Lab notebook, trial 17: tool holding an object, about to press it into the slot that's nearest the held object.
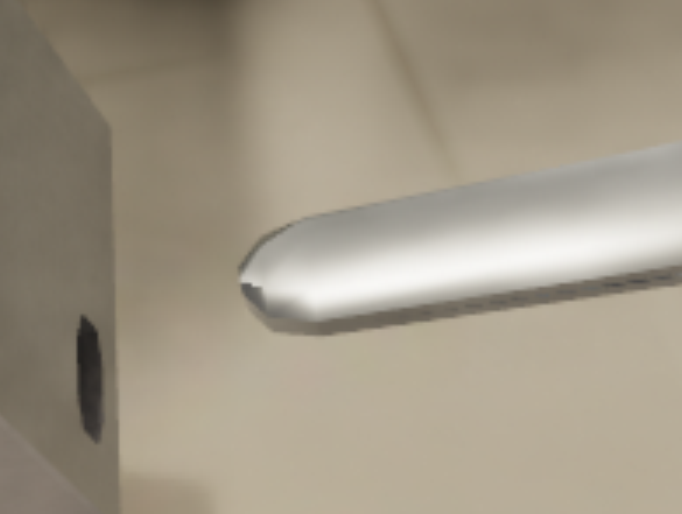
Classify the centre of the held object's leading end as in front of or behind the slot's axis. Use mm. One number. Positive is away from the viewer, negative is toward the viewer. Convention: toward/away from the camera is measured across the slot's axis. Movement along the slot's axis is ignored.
0

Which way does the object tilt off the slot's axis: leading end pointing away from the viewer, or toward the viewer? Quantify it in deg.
toward, 9.5°

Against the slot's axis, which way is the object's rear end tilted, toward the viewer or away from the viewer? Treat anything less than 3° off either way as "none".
away

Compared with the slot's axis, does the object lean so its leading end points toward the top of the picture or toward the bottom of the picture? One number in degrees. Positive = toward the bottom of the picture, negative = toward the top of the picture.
-7.9

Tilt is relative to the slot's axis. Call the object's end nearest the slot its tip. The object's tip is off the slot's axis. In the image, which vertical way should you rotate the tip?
Down
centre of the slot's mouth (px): [90, 378]
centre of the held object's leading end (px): [243, 287]
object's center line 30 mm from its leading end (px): [603, 225]
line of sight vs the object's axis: 83.4°

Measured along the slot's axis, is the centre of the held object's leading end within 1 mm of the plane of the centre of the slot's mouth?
no
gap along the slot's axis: 16 mm
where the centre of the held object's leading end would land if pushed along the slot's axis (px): [76, 341]
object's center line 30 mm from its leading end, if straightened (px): [592, 175]
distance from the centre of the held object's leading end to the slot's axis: 3 mm
